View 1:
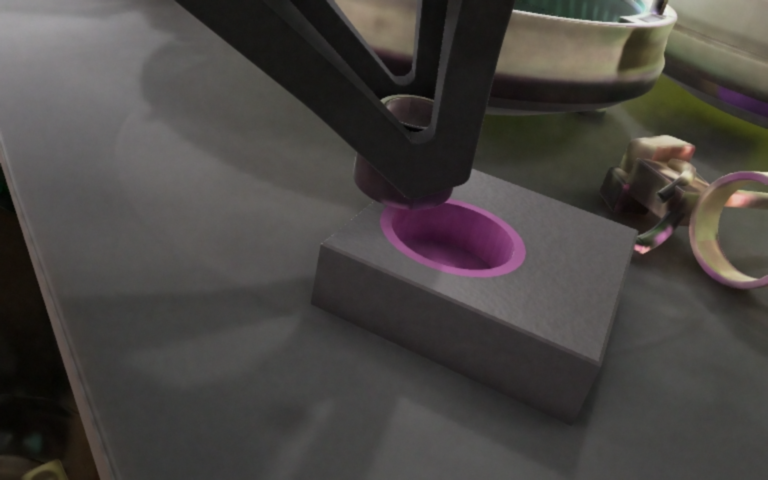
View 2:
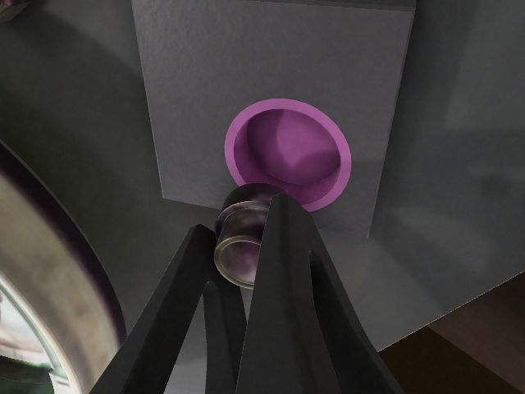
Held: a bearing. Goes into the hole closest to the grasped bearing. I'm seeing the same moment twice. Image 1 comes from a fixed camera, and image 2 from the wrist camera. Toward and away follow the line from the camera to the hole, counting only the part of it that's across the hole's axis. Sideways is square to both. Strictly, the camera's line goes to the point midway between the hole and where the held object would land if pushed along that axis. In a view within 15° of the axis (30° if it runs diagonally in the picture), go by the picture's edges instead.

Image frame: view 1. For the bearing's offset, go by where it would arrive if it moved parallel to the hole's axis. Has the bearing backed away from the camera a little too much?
Yes
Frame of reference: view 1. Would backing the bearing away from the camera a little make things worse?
Yes
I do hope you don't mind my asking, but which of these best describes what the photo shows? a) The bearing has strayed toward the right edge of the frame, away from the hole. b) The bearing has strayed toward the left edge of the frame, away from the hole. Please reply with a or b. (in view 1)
b
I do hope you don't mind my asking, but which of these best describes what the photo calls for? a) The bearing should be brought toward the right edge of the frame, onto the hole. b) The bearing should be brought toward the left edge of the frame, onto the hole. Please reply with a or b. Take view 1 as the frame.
a
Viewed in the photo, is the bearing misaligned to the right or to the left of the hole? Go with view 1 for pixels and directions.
Left
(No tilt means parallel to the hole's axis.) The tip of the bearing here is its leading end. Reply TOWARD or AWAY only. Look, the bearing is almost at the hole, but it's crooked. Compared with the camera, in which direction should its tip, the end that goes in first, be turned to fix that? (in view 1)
TOWARD
